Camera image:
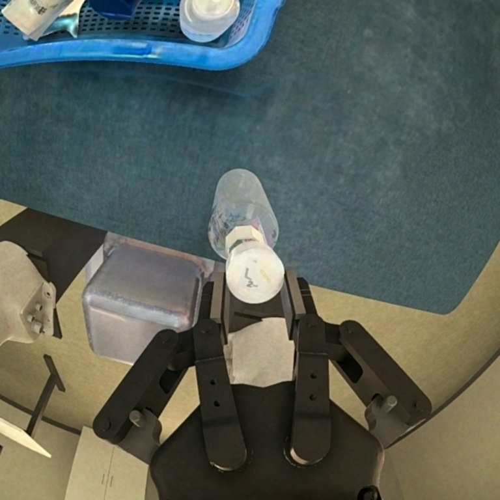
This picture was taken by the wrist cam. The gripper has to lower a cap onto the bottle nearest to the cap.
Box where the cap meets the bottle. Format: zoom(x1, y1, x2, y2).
zoom(200, 220, 300, 320)
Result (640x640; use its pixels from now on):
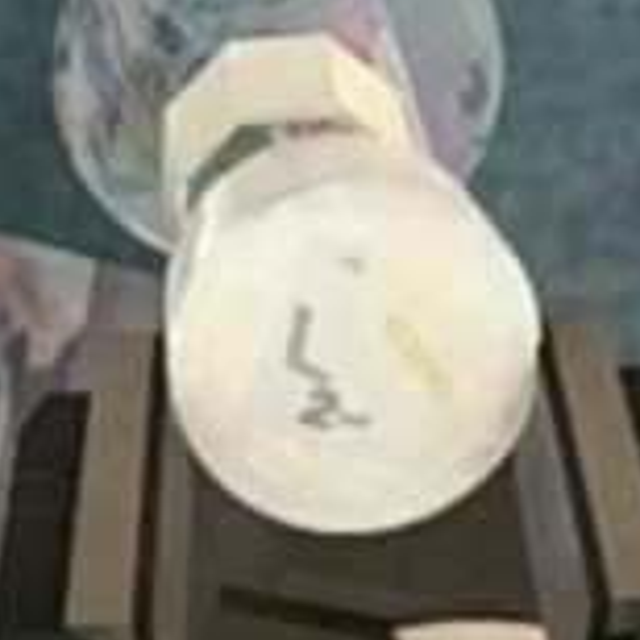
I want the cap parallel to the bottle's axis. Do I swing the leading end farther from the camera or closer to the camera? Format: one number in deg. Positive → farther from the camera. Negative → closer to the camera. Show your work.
If it were straight, the cap would be seen about 33° from end-on
It's seen about 18° from end-on
Its tail end leans 33 - 18 = 15° closer to the camera, so its leading end points farther from the camera
Answer: -15
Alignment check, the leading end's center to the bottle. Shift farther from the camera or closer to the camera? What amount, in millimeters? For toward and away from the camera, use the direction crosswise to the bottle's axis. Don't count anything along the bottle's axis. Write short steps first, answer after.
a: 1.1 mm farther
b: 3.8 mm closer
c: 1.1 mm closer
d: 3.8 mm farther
Leading end at (332, 293), bottle at (295, 221)
Gap along the axis ≈ 8.2 mm
Pushed straight on, it lands at (326, 250)
Its miss has a component of 32.1 px farther from the camera
Scale that way ≈ 8.36 px/mm
Offset = 32.1 / 8.36 = 3.8 mm
Answer: b
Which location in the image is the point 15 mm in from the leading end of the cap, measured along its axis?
(350, 342)
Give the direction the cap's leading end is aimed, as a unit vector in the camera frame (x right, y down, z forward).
[-0.10, -0.24, 0.97]
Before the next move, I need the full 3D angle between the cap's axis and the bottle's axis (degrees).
16
